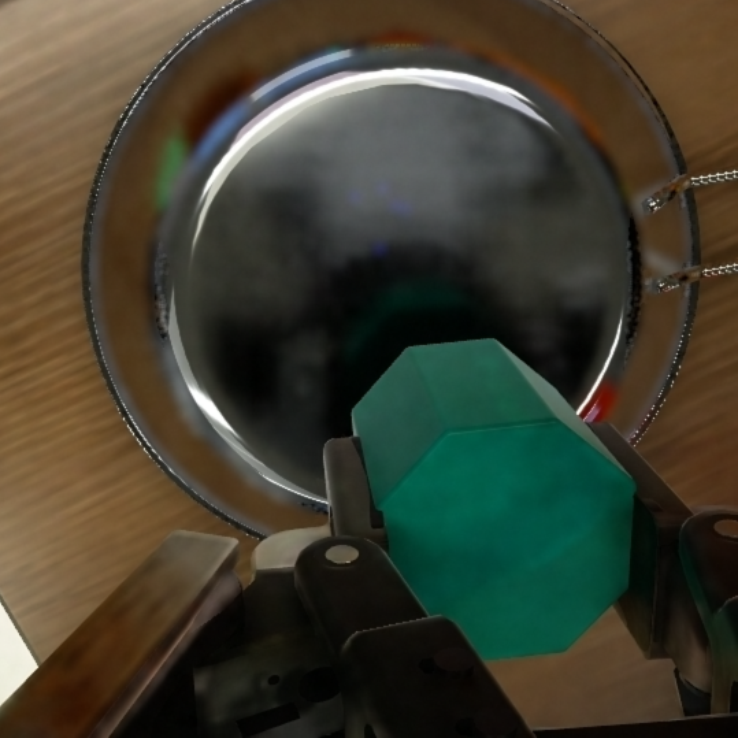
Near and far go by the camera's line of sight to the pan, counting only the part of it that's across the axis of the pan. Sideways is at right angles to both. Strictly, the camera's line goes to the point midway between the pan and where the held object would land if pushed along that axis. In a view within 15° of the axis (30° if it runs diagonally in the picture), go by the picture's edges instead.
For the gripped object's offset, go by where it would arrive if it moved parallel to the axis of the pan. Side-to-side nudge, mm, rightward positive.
-1.0 mm

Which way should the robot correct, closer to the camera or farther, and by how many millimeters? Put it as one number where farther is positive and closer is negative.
-24.4 mm

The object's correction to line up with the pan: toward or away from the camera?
Toward

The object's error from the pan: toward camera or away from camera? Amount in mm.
Away from camera, 24.4 mm.

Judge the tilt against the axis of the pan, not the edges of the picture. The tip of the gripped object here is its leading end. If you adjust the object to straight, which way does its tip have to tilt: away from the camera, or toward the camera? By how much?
Away from the camera, 5 degrees
